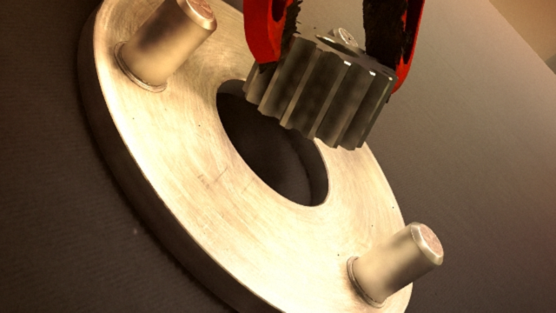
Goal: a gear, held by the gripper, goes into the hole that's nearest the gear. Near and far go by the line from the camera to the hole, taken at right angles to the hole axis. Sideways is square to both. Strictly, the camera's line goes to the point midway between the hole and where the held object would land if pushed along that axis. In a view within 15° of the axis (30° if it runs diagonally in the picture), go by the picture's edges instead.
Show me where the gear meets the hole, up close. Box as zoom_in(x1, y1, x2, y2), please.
zoom_in(160, 0, 420, 260)
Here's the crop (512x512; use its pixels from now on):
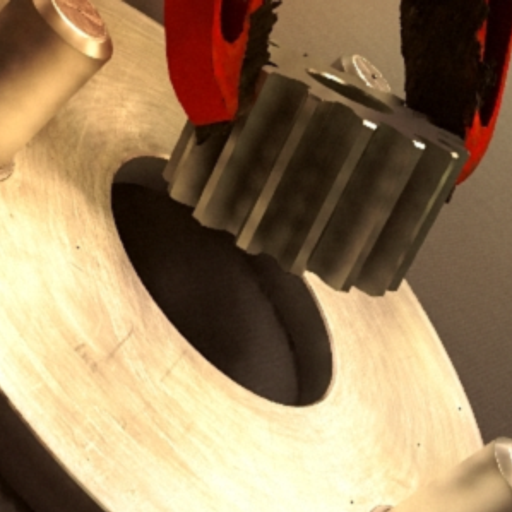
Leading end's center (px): (280, 230)
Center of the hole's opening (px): (229, 275)
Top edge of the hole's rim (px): (130, 156)
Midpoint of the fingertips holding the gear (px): (318, 160)
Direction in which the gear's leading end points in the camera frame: [-0.42, 0.85, 0.32]
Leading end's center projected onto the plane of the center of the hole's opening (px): (231, 272)
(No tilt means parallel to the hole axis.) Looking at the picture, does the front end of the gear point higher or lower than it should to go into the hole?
lower
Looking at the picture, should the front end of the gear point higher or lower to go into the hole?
higher
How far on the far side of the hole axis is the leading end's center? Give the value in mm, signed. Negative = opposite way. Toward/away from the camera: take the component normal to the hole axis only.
1.3
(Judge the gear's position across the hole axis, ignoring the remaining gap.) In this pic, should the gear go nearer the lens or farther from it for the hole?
Nearer
